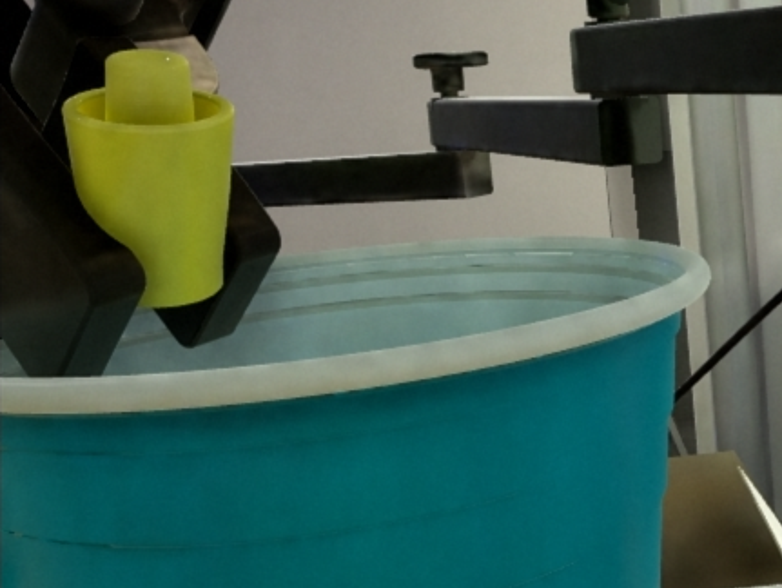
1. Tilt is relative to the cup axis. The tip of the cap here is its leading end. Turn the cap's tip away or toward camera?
toward
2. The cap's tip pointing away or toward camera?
away
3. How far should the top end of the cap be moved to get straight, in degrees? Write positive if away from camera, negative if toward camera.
+15.6°
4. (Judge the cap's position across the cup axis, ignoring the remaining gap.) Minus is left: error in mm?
-19 mm
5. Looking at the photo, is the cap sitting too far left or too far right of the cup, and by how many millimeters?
Too far left, 19 mm
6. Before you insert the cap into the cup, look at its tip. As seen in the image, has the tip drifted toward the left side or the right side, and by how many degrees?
The left side, 5.6 degrees
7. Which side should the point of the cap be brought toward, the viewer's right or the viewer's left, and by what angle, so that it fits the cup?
The viewer's right, 5.6°
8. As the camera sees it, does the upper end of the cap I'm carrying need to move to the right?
No
